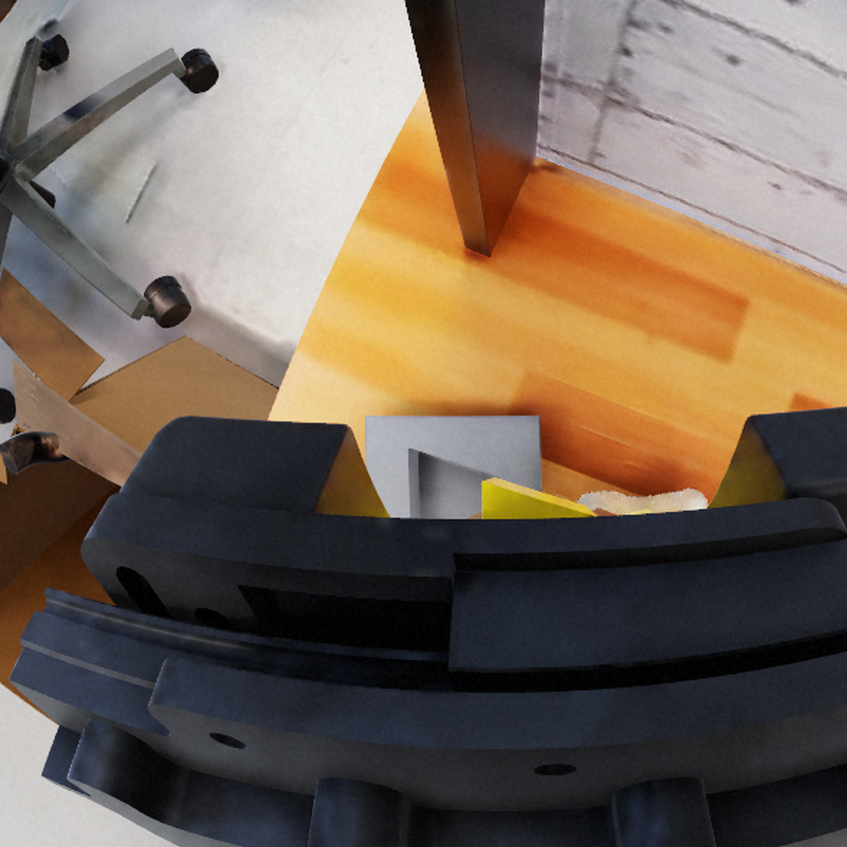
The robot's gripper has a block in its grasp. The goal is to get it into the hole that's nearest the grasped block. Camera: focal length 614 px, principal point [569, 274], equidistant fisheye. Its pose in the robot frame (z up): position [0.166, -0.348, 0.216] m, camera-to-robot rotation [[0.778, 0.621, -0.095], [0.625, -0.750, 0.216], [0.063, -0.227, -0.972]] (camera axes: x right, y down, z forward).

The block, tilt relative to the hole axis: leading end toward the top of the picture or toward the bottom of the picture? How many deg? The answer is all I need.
4.5° down
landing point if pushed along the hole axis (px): [540, 537]
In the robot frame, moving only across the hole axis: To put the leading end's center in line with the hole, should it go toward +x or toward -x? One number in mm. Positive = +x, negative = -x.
-25.4
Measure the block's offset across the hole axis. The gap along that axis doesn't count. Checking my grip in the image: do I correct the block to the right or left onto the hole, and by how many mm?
Left, 28.9 mm
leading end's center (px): [542, 556]
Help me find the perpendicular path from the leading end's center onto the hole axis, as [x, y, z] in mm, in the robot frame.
[-25.4, -14.5, 0.0]
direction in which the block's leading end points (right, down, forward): [-0.05, 0.30, 0.95]
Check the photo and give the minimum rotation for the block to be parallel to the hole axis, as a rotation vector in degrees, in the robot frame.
[3, 3, 0]
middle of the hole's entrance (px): [454, 522]
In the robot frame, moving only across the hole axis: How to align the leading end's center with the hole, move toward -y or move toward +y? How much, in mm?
14.5 mm -y
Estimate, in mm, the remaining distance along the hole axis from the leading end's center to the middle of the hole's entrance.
Can't tell exactly when looking along the axis: probably 10 to 33 mm. A look from the side would help.
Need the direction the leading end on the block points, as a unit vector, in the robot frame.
[0.06, -0.06, -1.00]
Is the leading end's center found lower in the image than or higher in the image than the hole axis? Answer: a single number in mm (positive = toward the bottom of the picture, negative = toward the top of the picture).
4.6
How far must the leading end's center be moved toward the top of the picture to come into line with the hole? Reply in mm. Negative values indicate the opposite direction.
4.6
